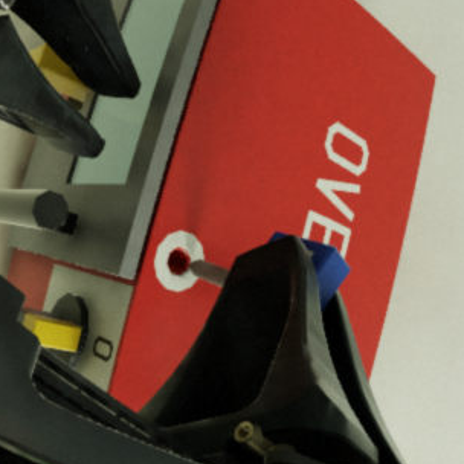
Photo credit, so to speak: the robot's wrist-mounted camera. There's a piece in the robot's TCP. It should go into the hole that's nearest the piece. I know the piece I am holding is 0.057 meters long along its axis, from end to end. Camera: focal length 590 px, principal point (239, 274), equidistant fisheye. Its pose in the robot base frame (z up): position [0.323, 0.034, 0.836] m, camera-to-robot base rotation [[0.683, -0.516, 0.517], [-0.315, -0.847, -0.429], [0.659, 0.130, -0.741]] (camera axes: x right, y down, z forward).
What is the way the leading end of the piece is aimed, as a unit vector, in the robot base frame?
[0.10, 0.05, -0.99]
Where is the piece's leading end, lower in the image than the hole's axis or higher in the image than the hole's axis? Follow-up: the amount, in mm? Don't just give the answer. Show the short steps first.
Leading end at (191, 265), hole at (179, 261)
Gap along the axis ≈ 1.8 mm
Pushed straight in, it lands at (187, 264)
Its miss has a component of 1.6 px down in the image
Scale that way ≈ 2.98 px/mm
Offset = 1.6 / 2.98 = 0.5 mm
So: Lower, 0.5 mm
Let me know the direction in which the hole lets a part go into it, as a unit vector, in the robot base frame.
[0.00, 0.00, -1.00]
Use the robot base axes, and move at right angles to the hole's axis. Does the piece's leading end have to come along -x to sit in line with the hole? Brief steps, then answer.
Move down in the image ≈ -0.5 mm, along [-0.64, -0.77, 0.00]
Move farther from the camera ≈ -3.5 mm, along [0.77, -0.64, 0.00]
x: -0.5 × -0.64 + -3.5 × 0.77 = -2.4 mm
So: Yes
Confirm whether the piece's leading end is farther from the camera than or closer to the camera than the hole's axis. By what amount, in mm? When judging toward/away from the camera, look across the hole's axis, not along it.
Farther, 3.5 mm
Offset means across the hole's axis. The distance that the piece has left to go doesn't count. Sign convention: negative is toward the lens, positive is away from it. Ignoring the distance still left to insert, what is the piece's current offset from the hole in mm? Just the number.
3.5
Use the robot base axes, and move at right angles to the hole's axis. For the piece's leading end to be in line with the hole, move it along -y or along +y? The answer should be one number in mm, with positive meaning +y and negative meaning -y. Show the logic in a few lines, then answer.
Move down in the image ≈ -0.5 mm, along [-0.64, -0.77, 0.00]
Move farther from the camera ≈ -3.5 mm, along [0.77, -0.64, 0.00]
y: -0.5 × -0.77 + -3.5 × -0.64 = 2.6 mm
So: 2.6
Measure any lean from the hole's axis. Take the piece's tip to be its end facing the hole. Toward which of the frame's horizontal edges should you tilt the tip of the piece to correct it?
Toward the bottom edge
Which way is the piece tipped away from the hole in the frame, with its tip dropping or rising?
rising
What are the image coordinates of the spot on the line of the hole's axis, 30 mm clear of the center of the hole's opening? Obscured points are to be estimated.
(239, 272)
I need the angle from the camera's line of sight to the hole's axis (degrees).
36°
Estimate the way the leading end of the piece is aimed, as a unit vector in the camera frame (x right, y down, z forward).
[-0.60, -0.22, 0.77]
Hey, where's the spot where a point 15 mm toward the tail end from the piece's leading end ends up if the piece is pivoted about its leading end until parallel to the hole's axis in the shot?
(219, 270)
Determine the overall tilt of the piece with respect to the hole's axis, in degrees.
6°
